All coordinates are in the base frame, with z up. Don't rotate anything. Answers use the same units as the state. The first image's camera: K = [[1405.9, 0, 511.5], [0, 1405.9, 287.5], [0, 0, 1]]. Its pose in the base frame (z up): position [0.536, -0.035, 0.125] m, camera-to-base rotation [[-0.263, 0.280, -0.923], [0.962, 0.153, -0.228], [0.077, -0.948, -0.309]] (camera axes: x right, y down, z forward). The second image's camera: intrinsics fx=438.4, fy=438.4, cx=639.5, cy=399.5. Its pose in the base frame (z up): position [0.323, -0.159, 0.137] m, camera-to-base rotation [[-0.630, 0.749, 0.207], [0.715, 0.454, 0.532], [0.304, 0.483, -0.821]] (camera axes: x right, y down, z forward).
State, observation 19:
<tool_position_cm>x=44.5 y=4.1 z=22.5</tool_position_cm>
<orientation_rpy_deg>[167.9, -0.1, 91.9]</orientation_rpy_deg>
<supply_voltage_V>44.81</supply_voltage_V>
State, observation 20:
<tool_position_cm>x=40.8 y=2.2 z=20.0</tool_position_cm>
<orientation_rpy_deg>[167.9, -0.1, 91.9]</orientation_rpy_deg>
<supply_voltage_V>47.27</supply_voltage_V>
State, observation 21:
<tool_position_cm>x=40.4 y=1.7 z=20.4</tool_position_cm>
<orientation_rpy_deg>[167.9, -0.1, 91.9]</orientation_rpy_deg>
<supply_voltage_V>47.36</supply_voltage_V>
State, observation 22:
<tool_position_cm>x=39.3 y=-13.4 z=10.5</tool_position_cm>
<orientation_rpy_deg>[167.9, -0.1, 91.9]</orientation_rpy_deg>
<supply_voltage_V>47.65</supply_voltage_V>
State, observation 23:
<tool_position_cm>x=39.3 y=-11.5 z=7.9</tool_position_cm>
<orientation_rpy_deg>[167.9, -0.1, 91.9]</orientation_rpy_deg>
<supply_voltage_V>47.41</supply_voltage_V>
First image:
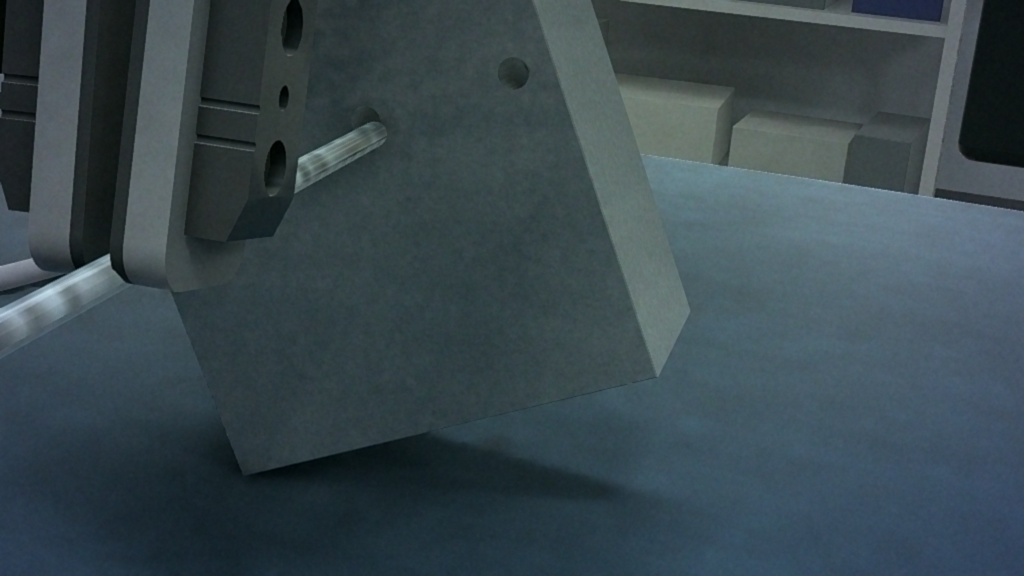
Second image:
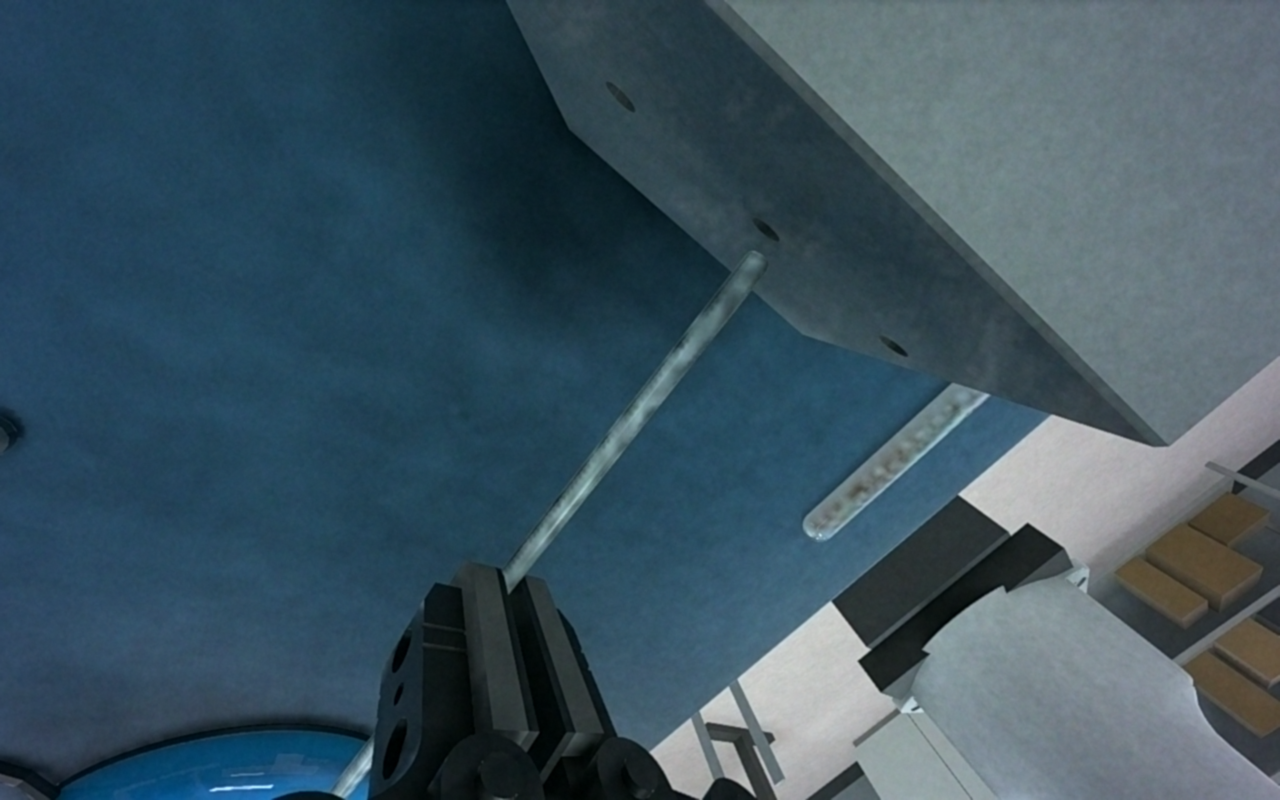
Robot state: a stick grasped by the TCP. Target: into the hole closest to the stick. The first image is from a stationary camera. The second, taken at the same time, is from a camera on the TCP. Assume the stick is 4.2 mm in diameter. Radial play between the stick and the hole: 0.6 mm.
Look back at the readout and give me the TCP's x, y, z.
x=39.3 y=-11.5 z=7.9
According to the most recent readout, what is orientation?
[167.9, -0.1, 91.9]
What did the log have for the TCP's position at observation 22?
x=39.3 y=-13.4 z=10.5
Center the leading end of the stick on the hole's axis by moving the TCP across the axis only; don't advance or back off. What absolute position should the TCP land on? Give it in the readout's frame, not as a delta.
x=39.3 y=-11.8 z=8.0
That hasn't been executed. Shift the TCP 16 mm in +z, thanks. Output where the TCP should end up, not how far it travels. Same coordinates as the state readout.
x=39.3 y=-11.5 z=9.5
